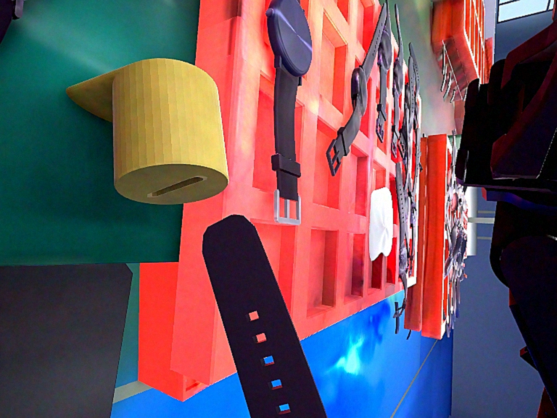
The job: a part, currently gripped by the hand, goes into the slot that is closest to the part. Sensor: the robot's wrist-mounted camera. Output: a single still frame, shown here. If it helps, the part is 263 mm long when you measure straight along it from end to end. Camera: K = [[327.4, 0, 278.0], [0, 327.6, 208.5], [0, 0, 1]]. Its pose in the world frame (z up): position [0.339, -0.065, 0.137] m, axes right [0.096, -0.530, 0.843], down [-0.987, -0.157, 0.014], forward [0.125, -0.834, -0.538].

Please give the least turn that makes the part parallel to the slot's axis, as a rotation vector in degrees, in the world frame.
[-2, -9, -7]
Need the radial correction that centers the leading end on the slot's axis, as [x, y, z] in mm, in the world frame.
[-4.5, 3.9, -14.6]
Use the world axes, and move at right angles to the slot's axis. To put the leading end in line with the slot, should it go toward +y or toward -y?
+y
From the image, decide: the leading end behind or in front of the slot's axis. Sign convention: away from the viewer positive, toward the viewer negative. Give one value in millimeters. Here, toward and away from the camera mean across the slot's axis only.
-7.9
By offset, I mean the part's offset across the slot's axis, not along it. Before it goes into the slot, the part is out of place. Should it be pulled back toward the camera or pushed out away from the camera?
Pushed out
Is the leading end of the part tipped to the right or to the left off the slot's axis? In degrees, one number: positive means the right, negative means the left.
-11
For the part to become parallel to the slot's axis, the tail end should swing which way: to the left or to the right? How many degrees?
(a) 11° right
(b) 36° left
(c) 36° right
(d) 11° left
d
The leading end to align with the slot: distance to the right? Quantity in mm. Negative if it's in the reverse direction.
-13.7
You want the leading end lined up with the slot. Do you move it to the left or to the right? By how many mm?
Left, 13.7 mm
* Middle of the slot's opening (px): [174, 187]
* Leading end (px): [221, 220]
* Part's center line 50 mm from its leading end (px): [276, 387]
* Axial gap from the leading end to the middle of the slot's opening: 15.6 mm
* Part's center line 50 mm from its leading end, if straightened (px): [241, 398]
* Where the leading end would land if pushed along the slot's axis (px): [216, 175]
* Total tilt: 11°
